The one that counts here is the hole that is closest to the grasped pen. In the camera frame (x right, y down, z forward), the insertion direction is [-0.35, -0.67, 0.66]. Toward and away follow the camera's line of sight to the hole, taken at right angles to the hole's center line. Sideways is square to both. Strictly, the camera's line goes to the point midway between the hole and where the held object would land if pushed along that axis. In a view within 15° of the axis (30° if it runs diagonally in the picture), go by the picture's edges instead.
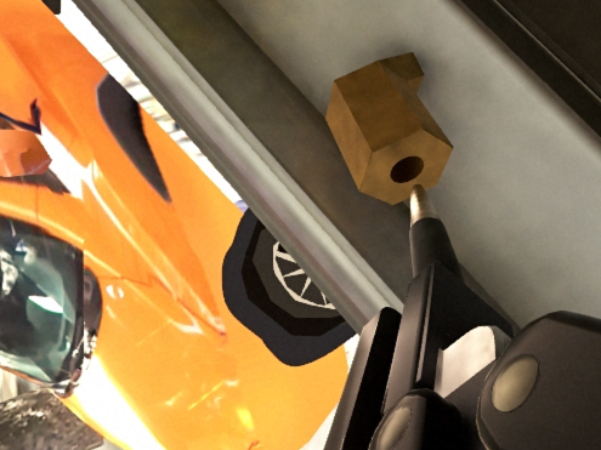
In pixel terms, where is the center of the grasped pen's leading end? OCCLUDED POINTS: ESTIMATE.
(417, 188)

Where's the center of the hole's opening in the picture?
(407, 169)

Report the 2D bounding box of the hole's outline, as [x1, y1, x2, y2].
[390, 156, 423, 182]

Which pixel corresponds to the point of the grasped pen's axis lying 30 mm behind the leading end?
(430, 246)

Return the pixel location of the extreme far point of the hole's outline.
(412, 179)

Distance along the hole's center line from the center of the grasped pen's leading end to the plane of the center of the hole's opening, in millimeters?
10.3 mm

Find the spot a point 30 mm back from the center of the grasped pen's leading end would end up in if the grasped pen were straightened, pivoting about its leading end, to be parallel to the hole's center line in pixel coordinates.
(461, 264)

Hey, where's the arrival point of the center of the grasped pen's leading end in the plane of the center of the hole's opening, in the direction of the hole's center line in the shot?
(404, 166)

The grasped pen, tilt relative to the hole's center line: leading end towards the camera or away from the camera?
away

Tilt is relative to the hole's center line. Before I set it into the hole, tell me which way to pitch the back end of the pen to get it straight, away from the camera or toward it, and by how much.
Away from the camera by 23.5°

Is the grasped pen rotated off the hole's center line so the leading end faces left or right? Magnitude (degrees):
right, 9.0 deg

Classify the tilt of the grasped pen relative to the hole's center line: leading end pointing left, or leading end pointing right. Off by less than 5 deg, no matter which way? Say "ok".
right

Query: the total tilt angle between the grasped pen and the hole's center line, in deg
25.1 deg
